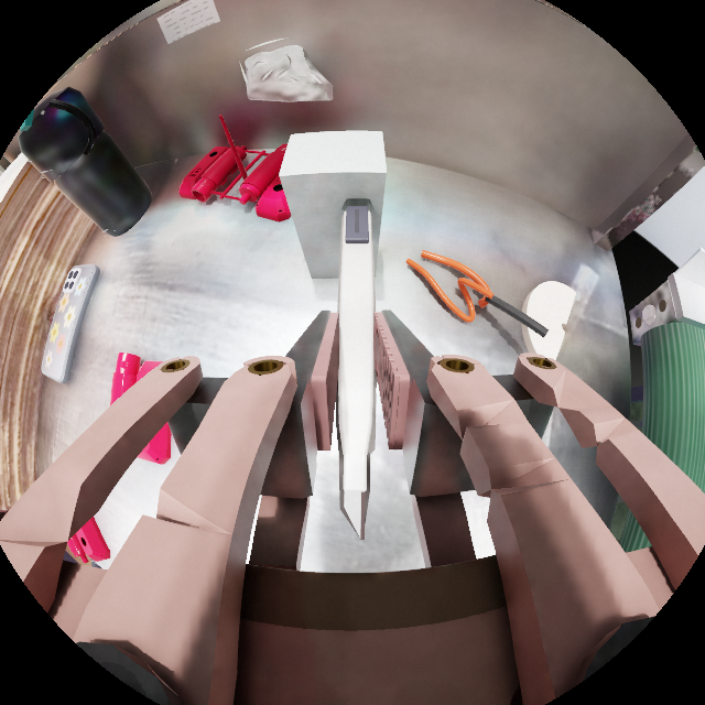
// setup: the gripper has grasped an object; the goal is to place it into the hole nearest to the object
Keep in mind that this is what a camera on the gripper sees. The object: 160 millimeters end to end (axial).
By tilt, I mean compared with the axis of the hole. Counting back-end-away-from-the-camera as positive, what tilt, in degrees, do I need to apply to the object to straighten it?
8 degrees
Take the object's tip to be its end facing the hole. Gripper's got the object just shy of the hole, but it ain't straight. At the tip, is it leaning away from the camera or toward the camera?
Away
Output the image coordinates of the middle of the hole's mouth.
(357, 205)
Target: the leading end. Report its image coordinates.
(356, 211)
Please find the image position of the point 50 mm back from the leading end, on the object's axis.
(356, 279)
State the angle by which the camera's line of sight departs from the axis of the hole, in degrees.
46°
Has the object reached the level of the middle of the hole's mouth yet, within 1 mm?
no
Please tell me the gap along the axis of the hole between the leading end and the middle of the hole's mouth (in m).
0.0048 m
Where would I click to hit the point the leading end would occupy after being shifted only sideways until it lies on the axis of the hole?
(357, 211)
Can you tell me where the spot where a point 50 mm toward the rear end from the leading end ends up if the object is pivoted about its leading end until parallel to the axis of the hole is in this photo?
(355, 287)
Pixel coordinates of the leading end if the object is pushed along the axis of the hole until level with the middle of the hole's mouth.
(356, 205)
